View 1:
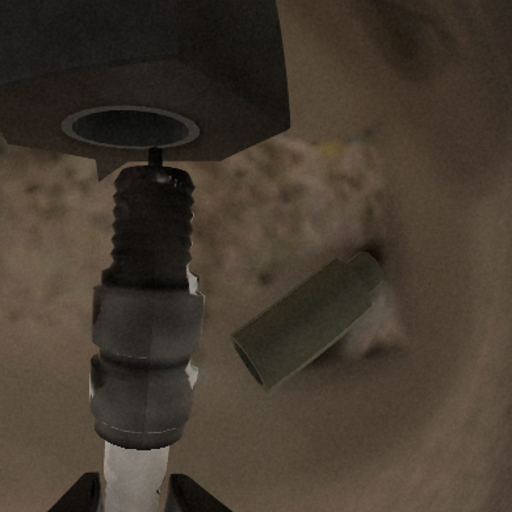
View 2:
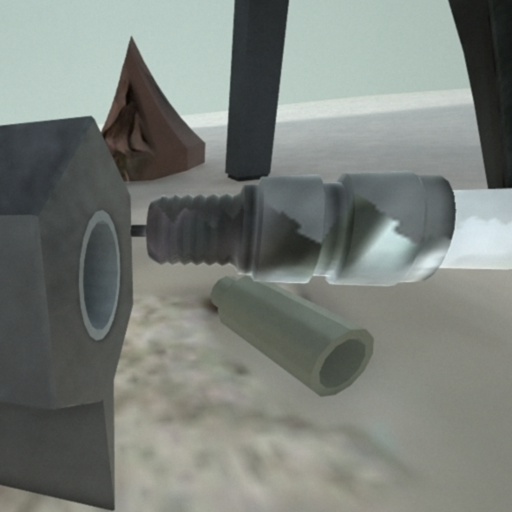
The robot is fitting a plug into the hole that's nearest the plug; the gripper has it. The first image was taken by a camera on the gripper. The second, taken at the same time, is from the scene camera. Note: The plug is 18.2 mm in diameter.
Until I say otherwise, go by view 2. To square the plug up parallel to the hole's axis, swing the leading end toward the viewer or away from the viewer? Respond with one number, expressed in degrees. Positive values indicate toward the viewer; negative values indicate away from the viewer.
-0.2

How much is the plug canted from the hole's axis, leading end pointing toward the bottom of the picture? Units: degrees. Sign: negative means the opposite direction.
-0.2

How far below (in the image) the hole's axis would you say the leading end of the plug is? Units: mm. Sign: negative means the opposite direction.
-9.1
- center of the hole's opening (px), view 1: x=130, y=131
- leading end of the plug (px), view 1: x=155, y=146
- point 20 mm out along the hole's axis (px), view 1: x=125, y=235
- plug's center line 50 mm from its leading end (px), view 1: x=138, y=431
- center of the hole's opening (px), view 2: x=102, y=276
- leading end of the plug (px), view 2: x=129, y=230
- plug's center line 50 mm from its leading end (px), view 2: x=435, y=230
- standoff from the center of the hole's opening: 5.1 mm
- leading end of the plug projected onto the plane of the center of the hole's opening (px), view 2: x=104, y=231
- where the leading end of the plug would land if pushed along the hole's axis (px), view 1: x=156, y=117

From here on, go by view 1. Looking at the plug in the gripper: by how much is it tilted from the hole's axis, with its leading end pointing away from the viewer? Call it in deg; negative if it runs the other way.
-0.3

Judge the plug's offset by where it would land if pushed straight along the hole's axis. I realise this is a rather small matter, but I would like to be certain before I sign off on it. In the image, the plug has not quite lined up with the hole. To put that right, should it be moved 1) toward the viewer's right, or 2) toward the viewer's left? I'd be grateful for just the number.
2

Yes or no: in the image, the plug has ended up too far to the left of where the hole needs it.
No
